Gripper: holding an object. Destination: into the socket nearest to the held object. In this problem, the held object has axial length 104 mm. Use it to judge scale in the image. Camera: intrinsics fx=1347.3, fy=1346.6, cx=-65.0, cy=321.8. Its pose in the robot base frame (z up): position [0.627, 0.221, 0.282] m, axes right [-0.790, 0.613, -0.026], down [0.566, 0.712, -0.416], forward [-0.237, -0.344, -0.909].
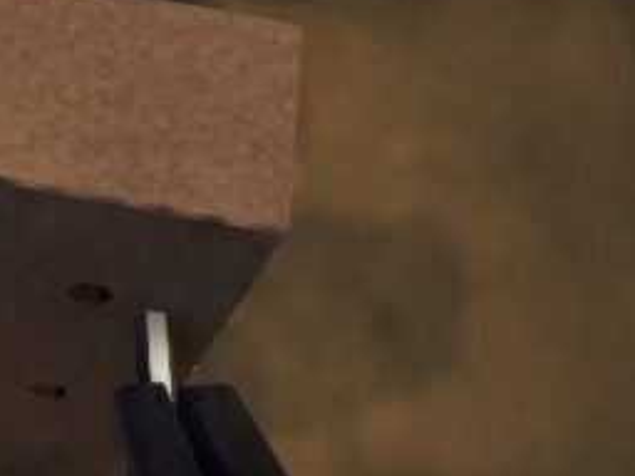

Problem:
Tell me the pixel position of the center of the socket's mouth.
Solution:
(89, 293)
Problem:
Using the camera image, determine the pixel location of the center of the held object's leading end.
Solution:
(152, 319)
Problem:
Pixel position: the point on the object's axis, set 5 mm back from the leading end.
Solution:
(154, 347)
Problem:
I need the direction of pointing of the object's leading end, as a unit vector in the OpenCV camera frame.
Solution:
[0.04, -0.80, 0.60]
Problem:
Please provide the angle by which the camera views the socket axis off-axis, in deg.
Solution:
64 degrees
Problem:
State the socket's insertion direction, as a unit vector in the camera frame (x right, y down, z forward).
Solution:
[0.16, -0.90, 0.41]
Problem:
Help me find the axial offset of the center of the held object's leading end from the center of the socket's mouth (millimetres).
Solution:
2.5 mm
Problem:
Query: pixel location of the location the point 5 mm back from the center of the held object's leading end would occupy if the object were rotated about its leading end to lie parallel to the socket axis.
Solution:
(148, 351)
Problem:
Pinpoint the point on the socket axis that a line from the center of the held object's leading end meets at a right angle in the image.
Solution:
(87, 309)
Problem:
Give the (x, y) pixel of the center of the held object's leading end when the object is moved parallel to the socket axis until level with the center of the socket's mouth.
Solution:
(153, 304)
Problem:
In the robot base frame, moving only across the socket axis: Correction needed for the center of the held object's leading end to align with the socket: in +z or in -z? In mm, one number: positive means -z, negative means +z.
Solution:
-0.6
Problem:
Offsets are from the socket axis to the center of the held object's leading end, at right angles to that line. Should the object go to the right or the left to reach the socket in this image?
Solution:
The left
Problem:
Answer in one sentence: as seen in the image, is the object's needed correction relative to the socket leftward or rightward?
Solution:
Its needed correction is leftward.
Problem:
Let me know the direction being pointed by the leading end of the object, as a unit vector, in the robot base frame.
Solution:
[-0.63, -0.75, -0.21]
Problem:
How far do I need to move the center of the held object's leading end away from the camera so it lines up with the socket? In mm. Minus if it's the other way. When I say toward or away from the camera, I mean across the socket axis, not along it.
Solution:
-1.0
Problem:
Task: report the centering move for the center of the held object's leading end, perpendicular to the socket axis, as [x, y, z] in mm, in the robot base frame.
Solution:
[6.4, -6.9, 0.6]
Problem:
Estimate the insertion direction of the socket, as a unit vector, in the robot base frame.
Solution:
[-0.73, -0.68, 0.00]
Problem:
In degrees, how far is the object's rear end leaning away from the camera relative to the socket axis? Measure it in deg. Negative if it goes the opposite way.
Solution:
-12
